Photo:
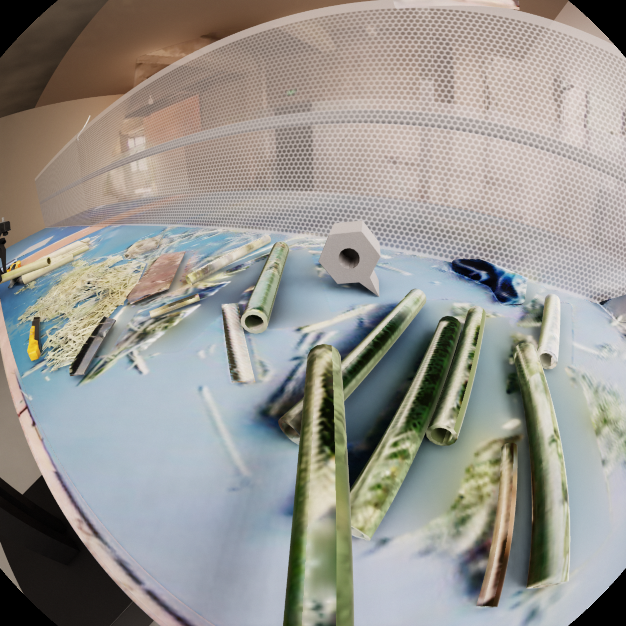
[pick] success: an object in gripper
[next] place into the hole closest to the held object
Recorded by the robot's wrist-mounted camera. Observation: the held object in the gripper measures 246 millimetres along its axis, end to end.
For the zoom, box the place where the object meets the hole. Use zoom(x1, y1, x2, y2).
zoom(170, 160, 460, 450)
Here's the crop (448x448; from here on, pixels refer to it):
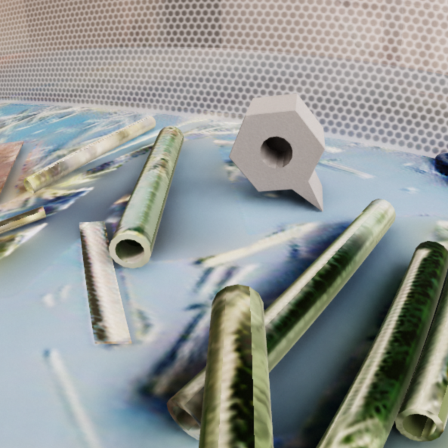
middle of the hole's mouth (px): [276, 152]
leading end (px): [237, 306]
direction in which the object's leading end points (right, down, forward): [0.03, -0.44, 0.90]
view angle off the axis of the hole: 22 degrees
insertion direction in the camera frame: [0.18, -0.54, 0.82]
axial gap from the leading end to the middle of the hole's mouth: 180 mm
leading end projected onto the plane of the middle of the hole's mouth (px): [270, 157]
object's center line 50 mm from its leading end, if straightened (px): [217, 392]
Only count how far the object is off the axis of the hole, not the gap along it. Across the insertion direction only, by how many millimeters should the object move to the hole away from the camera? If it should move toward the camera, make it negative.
-6 mm
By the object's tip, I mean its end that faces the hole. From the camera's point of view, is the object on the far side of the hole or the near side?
The far side
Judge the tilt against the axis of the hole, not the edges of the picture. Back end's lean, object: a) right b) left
a
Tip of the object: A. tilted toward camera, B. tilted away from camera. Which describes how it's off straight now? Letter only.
B
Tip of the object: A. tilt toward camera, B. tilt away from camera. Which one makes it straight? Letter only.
A
